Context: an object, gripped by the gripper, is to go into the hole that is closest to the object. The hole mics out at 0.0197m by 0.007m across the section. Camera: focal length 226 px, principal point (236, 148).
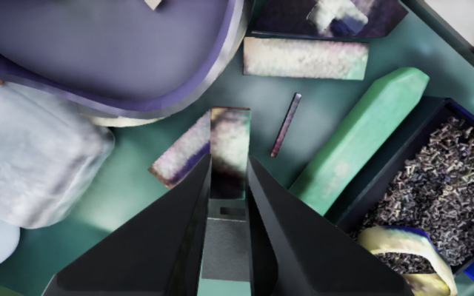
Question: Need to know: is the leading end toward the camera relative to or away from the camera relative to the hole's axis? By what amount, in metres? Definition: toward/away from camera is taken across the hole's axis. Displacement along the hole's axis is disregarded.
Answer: toward, 0.0010 m

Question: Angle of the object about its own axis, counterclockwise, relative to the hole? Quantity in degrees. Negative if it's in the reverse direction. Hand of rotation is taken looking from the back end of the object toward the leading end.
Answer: 0.8

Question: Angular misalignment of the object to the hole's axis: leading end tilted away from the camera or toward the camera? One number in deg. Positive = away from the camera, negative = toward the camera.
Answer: -0.1

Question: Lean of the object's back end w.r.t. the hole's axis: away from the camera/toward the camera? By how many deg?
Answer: away, 0.1°

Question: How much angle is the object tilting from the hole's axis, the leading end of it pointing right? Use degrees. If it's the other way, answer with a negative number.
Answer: 3.5

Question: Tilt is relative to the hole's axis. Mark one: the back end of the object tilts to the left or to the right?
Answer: left

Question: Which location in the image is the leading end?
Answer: (227, 196)

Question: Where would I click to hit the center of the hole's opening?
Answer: (237, 211)

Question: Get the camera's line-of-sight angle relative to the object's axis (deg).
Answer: 60.4°

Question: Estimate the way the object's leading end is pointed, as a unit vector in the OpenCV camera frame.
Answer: [-0.05, 0.95, 0.30]

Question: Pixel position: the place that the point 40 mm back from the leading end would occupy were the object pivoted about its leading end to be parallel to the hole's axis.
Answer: (235, 123)

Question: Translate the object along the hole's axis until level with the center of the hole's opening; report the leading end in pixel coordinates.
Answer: (225, 211)
